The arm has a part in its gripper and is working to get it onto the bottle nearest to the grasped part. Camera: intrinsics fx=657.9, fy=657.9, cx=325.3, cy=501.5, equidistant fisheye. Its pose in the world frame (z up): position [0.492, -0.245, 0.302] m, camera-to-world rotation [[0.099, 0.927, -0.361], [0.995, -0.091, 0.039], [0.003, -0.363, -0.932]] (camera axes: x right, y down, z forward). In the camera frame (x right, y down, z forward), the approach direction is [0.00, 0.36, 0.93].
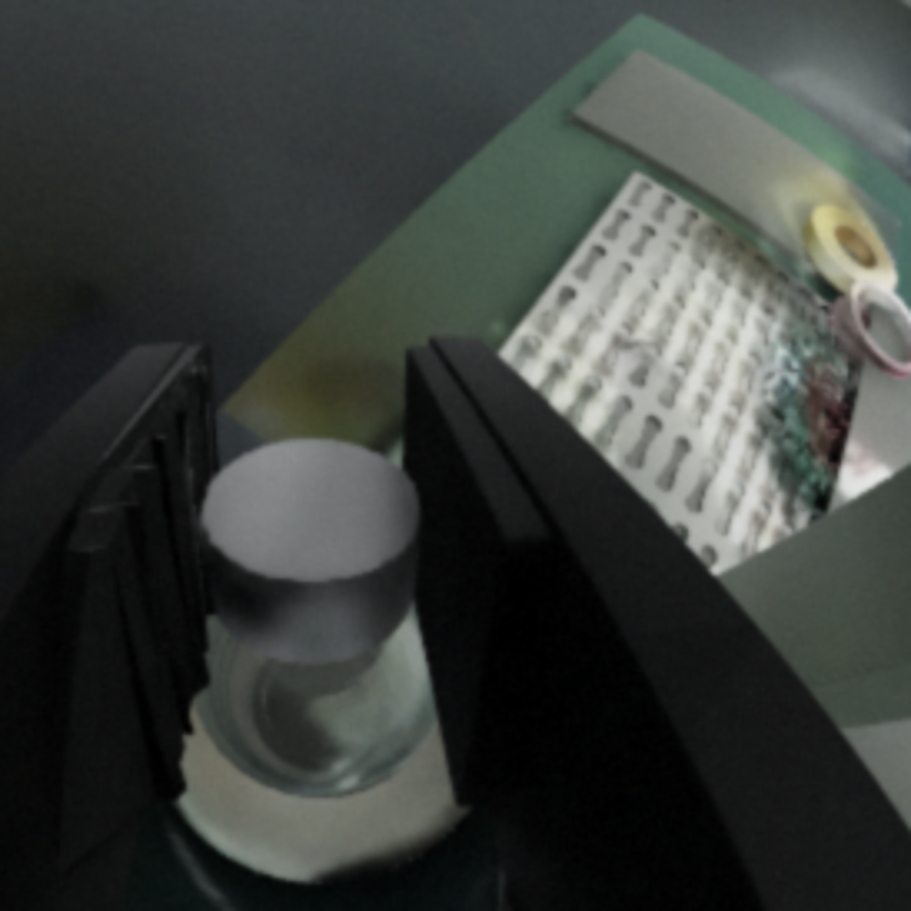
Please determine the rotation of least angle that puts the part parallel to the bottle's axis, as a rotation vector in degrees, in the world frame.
[3, 29, 0]

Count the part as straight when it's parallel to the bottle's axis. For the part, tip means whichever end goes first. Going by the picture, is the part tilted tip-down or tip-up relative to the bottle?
tip-down

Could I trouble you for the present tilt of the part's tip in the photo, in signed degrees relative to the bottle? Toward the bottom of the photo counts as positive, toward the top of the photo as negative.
+29°

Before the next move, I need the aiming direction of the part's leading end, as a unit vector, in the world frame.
[0.48, -0.05, -0.88]

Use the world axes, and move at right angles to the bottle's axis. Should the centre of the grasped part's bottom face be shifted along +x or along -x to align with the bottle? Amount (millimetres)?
0 mm
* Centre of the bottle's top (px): [318, 611]
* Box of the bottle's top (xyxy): [242, 538, 395, 687]
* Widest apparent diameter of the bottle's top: 154 px
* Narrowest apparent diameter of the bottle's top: 149 px
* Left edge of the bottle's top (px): [241, 610]
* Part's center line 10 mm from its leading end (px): [311, 526]
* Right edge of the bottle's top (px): [396, 610]
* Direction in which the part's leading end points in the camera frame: [0.00, 0.77, 0.64]
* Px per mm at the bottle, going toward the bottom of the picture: 6.8

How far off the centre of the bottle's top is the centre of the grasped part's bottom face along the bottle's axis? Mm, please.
Can't tell exactly when looking along the axis: probably 11 to 22 mm. A look from the side would settle it.
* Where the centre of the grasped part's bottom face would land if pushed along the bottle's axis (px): [313, 609]
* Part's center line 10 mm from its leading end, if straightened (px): [310, 564]
